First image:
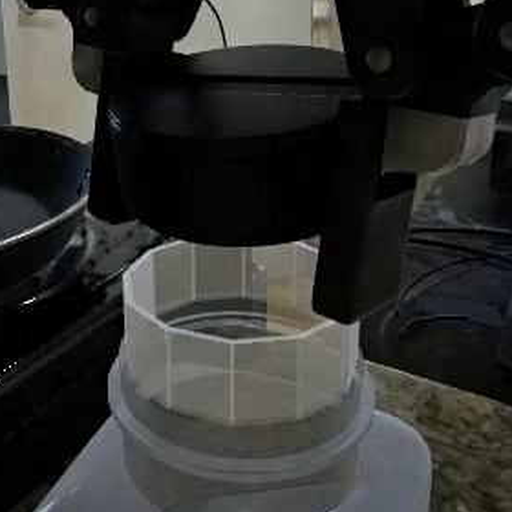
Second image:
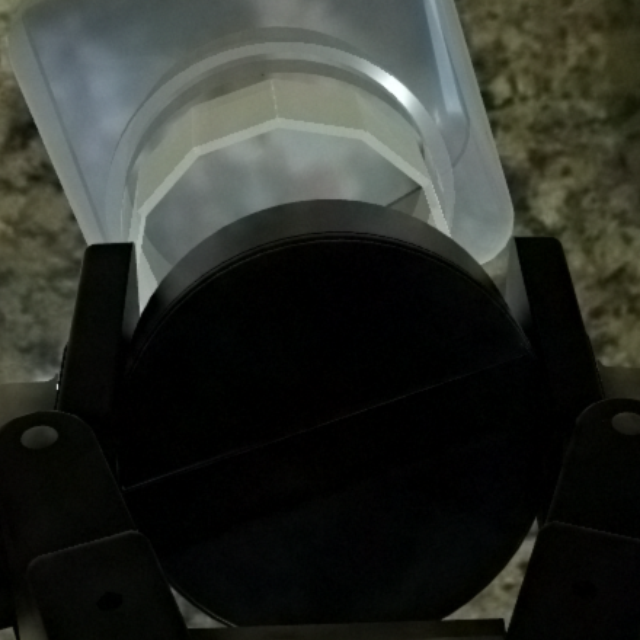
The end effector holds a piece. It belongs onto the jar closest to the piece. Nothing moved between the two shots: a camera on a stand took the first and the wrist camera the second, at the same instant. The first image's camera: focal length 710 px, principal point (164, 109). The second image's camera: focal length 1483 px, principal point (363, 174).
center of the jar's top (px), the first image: (239, 279)
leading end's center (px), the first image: (250, 177)
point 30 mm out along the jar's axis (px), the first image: (239, 133)
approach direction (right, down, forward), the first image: [0.02, 0.97, 0.23]
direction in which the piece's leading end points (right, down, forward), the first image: [0.12, 0.92, 0.36]
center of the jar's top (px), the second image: (292, 273)
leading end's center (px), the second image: (326, 391)
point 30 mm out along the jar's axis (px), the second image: (308, 385)
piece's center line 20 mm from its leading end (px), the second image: (336, 454)
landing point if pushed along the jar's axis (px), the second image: (314, 322)
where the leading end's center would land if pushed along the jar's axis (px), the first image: (250, 261)

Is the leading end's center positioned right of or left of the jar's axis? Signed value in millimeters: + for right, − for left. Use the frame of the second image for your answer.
2.1

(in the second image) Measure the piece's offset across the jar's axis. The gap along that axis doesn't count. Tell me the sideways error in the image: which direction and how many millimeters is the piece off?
Right, 2.1 mm

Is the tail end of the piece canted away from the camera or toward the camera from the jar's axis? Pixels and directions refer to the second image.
toward

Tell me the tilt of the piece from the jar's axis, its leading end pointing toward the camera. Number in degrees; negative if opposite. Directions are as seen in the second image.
-10

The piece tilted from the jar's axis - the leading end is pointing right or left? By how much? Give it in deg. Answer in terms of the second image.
0°

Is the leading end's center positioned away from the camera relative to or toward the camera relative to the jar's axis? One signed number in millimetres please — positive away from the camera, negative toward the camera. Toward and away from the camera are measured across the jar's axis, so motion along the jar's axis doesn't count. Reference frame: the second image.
8.4

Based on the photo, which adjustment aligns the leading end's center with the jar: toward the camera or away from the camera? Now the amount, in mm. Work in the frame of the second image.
toward, 8.4 mm

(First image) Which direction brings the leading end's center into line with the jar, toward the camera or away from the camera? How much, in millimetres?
toward, 8.4 mm

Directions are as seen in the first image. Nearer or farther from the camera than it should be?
farther
